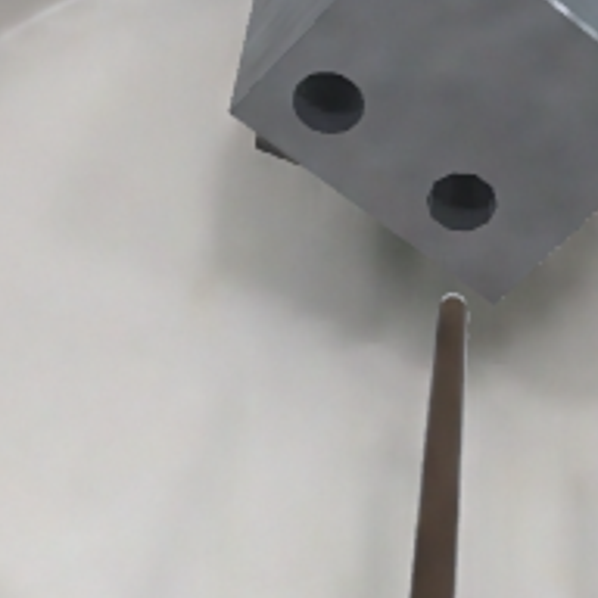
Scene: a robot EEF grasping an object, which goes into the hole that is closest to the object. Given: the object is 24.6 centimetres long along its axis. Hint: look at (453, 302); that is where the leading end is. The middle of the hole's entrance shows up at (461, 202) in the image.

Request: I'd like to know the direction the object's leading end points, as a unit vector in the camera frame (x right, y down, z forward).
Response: [-0.04, -0.71, 0.71]
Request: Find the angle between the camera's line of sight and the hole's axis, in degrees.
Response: 34°
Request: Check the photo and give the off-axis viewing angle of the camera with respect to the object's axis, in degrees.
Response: 39°
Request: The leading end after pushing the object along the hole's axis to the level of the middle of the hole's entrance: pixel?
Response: (460, 213)
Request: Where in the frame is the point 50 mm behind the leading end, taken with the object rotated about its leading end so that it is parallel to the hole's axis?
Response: (431, 555)
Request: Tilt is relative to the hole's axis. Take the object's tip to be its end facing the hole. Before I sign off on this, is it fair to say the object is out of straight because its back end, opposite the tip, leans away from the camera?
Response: Yes
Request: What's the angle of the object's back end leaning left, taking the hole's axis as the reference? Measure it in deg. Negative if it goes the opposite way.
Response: -1
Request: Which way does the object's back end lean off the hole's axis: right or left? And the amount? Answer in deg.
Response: Right, 1°
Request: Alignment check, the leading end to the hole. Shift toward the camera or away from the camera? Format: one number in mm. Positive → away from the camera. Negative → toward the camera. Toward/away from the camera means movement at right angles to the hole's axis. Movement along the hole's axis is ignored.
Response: -1.9
